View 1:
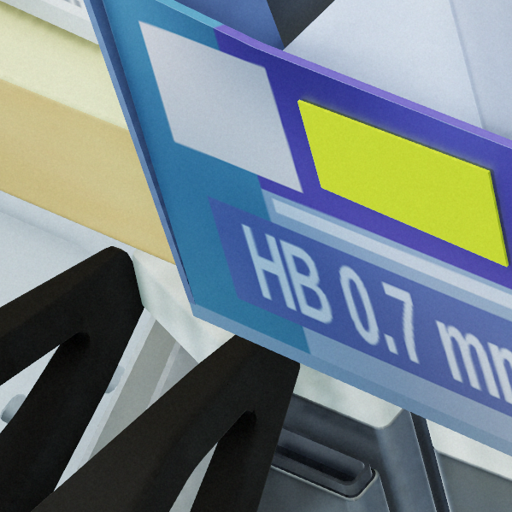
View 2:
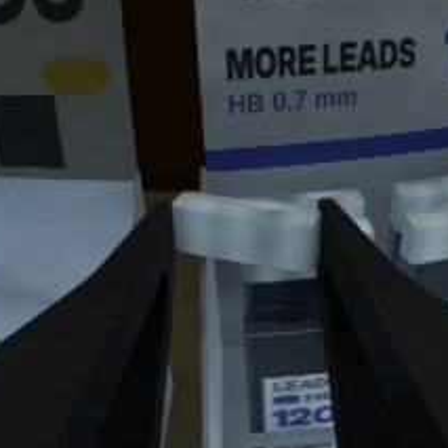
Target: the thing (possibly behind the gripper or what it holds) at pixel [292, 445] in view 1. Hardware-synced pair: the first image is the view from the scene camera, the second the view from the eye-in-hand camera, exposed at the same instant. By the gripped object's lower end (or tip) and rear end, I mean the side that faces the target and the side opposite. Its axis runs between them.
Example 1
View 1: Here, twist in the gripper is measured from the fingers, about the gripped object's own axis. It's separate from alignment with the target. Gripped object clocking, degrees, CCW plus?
-19.2°

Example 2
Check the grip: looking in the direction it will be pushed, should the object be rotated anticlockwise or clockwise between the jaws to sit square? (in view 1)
It should be rotated anticlockwise between the jaws.

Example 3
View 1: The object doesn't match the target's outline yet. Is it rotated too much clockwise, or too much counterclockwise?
It's rotated too much clockwise.

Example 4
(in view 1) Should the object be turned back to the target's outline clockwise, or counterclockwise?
counterclockwise

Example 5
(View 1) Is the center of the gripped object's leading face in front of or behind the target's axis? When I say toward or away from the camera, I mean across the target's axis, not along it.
Behind

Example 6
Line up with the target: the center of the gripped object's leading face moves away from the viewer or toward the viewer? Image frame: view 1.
Toward

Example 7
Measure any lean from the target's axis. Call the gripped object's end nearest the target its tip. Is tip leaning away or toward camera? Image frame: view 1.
toward

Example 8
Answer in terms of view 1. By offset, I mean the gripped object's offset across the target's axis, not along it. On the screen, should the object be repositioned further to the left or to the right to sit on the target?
It should be repositioned further to the right.

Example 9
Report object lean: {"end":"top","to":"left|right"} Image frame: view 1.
{"end":"top","to":"right"}

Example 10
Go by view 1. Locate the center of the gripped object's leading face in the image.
[205, 339]

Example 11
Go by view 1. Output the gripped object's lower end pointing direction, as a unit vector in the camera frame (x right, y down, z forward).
[0.12, 0.75, 0.65]

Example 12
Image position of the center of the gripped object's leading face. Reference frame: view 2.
[245, 253]

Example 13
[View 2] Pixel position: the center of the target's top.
[308, 312]

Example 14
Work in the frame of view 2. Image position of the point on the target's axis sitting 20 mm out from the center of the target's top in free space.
[311, 248]

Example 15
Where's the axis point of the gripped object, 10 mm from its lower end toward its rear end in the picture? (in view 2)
[244, 214]

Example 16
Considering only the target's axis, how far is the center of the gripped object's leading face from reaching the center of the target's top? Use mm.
19.4 mm

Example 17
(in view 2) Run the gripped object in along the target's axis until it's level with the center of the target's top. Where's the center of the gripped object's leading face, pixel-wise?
[247, 315]

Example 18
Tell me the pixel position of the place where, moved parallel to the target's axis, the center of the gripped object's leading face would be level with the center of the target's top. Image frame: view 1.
[228, 417]

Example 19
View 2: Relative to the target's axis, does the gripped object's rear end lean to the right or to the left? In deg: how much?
0.5 deg right

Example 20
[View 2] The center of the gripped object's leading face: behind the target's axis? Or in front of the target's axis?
In front

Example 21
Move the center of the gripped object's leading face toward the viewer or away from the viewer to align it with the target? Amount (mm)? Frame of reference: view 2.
1.0 mm away
